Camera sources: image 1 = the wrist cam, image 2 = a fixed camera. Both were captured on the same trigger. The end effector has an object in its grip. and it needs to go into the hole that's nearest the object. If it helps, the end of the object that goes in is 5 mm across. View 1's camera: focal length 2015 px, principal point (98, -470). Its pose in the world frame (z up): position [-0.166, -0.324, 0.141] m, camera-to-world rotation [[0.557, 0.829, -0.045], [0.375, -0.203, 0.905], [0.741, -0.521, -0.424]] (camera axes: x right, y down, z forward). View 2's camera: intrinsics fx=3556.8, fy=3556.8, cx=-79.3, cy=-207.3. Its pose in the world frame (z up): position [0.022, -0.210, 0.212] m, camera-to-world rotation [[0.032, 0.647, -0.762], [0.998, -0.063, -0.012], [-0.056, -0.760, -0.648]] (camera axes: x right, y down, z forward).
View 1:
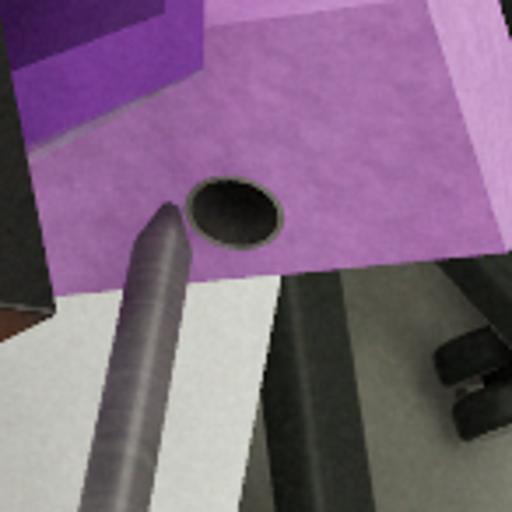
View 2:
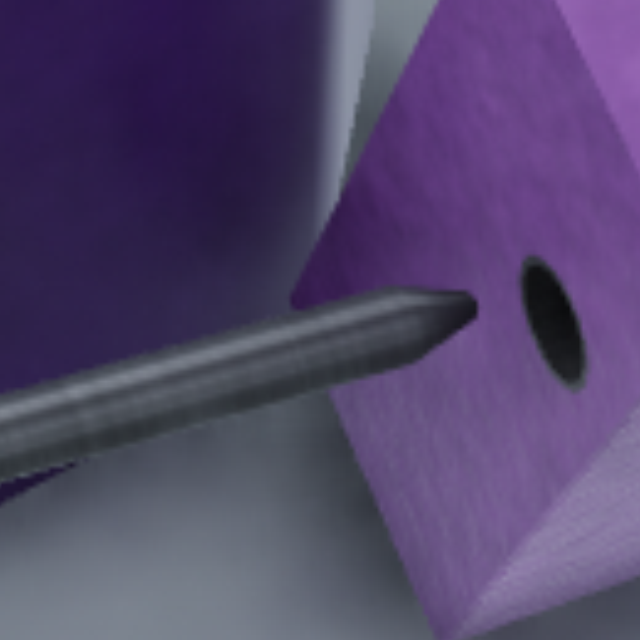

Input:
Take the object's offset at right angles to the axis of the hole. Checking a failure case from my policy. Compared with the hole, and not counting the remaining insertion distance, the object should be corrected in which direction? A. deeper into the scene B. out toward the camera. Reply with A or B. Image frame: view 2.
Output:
B

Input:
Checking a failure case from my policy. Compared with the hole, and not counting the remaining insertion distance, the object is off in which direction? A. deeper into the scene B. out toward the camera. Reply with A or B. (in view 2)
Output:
A

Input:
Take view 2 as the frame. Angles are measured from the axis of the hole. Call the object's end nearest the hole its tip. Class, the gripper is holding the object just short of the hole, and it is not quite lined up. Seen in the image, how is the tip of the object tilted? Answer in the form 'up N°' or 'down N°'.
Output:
down 2.6°
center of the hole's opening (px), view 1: (234, 213)
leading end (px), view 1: (170, 208)
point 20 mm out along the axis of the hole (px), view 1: (203, 411)
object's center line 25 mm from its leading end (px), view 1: (123, 456)
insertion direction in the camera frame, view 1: [0.18, -0.46, 0.87]
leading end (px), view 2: (474, 304)
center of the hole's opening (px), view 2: (553, 323)
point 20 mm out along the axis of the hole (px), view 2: (250, 426)
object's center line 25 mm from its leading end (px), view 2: (94, 411)
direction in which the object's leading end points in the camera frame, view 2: [0.95, -0.22, 0.24]
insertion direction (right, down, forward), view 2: [0.93, -0.27, 0.23]
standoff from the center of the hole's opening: 2.5 mm
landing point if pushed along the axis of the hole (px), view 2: (511, 291)
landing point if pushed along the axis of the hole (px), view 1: (174, 185)

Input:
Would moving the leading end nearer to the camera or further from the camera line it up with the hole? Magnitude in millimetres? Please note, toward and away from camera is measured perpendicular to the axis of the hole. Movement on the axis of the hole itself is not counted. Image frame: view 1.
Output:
further, 1.7 mm

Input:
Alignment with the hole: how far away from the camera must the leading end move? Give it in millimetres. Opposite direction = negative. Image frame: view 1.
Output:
1.7

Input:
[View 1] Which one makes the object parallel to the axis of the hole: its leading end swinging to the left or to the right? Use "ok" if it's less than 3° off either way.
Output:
ok
